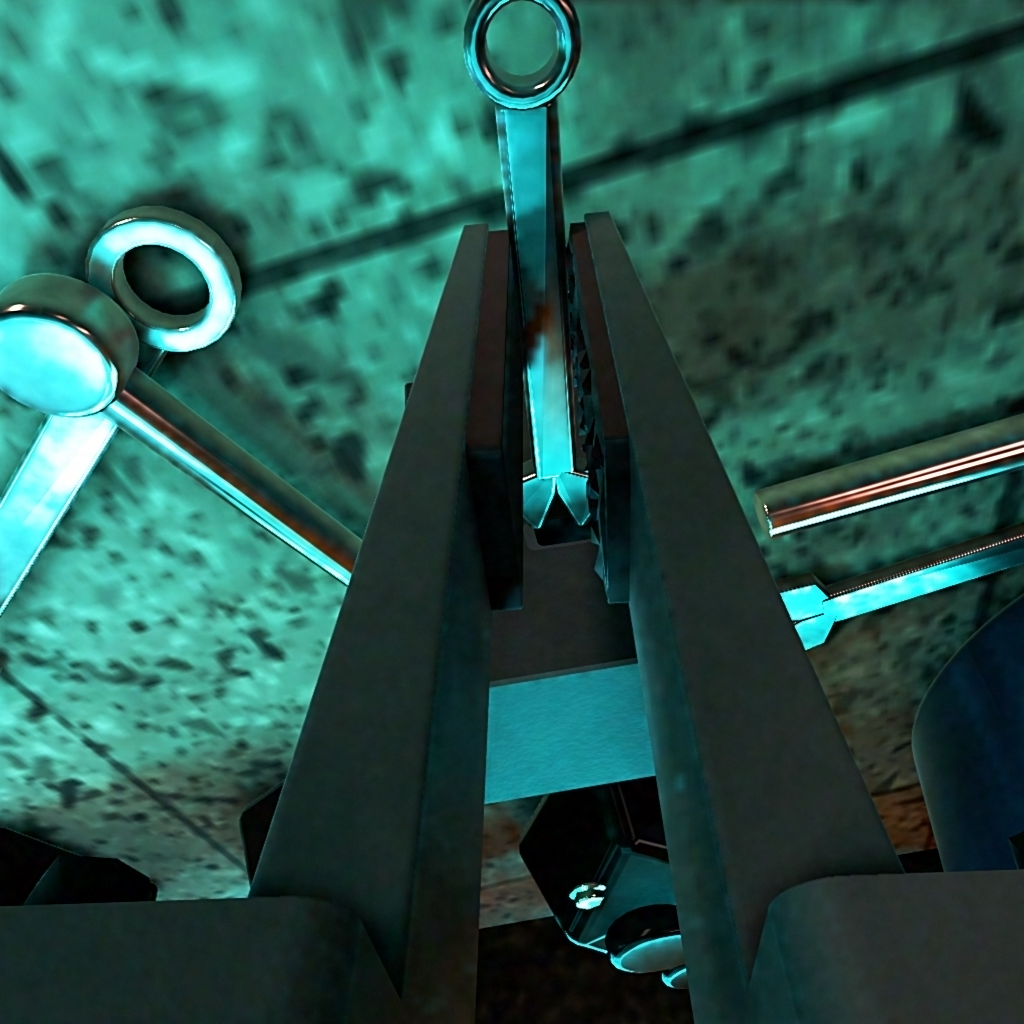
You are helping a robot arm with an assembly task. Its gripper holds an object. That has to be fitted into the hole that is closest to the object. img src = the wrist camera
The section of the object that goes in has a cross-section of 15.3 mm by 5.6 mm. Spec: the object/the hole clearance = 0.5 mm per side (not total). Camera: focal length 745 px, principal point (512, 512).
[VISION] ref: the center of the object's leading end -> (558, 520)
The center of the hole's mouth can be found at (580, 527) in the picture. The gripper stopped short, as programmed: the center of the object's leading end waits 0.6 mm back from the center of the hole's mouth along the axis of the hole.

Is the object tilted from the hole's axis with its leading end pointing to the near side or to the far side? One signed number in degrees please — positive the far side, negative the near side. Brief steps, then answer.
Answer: Leading end at (558, 520)
50 mm back along its center line: (536, 245)
If it were straight, that would be at (534, 243)
The difference has a component of 2.3 px to the near side
At about 2.95 px/mm, that's 2.3 / 2.95 = 0.8 mm
Its tail end leans asin(0.8 / 50) = 1° that way, so its leading end points to the far side
=> 1

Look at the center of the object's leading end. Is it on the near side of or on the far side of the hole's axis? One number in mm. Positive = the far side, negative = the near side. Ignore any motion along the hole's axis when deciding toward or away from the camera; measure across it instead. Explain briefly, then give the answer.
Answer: Leading end at (558, 520), hole at (580, 527)
Gap along the axis ≈ 0.6 mm
Pushed straight in, it lands at (558, 522)
Its miss has a component of 6.1 px to the far side
Scale that way ≈ 3.82 px/mm
Offset = 6.1 / 3.82 = 1.6 mm
=> 1.6

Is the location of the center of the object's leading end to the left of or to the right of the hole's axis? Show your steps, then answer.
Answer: Leading end at (558, 520), hole at (580, 527)
Gap along the axis ≈ 0.6 mm
Pushed straight in, it lands at (558, 522)
Its miss has a component of 21.3 px left
Scale that way ≈ 5.66 px/mm
Offset = 21.3 / 5.66 = 3.8 mm
=> left

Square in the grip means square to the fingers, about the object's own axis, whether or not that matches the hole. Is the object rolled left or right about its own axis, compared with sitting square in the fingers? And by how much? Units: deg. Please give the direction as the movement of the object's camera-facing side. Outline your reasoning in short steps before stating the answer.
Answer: Across its leading end, its midline runs from (526, 522) to (590, 517)
Square in the fingers, that would run from (526, 522) to (590, 518)
So it's rolled about 0°
=> 0 deg

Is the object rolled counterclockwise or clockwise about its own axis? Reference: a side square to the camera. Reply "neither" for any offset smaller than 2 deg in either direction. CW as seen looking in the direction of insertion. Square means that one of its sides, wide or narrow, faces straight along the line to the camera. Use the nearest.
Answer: neither

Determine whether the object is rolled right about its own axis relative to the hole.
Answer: no

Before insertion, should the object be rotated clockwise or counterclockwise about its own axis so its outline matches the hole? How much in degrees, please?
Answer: counterclockwise, 7 deg

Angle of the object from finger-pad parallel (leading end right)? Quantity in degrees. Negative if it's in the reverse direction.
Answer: 0
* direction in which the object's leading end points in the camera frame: [0.10, 0.74, 0.67]
